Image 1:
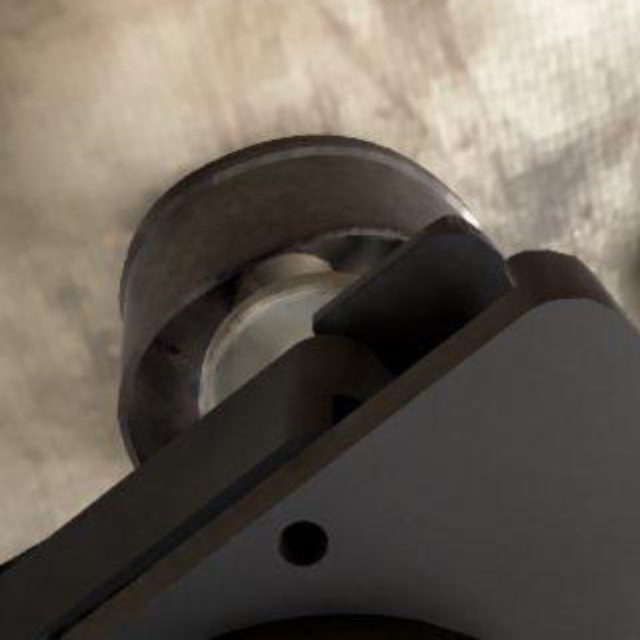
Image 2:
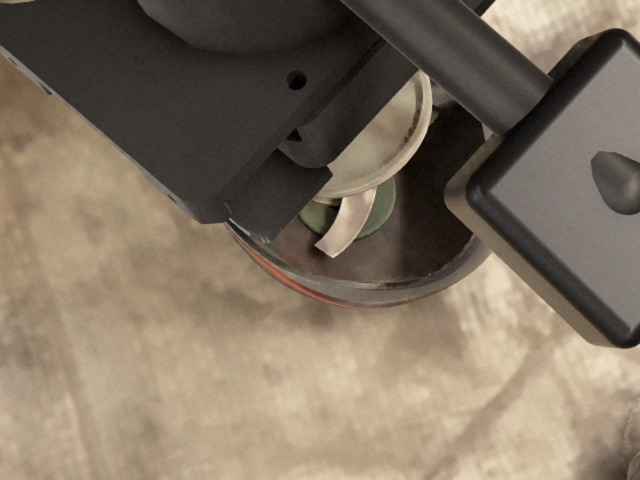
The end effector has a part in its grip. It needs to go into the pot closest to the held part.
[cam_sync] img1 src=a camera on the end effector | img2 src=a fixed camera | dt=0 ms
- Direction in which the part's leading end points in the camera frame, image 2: [0.11, 0.23, 0.97]
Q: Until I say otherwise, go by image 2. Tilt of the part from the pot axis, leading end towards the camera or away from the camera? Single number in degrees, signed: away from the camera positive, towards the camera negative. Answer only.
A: 3
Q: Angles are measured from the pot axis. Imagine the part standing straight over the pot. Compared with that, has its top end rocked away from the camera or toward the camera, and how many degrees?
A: Toward the camera, 3 degrees.
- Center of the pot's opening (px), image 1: (327, 414)
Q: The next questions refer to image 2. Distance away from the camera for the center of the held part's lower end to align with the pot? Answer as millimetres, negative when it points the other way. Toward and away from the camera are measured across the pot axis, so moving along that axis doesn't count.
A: -8
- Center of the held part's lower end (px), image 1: (325, 384)
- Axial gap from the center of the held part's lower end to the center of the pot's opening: 5 mm
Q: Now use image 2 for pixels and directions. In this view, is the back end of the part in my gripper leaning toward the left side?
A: Yes
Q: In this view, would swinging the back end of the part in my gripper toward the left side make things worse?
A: Yes
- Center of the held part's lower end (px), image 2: (338, 109)
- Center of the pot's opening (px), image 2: (348, 150)
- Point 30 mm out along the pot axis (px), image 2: (357, 110)
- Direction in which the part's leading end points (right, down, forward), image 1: [-0.13, -0.32, 0.94]
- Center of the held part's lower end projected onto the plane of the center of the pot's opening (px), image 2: (337, 115)
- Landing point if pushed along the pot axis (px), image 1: (320, 371)
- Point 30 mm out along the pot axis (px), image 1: (367, 512)
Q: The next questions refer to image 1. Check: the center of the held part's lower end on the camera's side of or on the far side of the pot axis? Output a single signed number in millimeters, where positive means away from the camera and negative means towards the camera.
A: -9
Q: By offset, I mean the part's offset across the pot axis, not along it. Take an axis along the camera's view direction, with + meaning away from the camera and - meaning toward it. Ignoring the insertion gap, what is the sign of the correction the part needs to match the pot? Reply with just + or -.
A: +
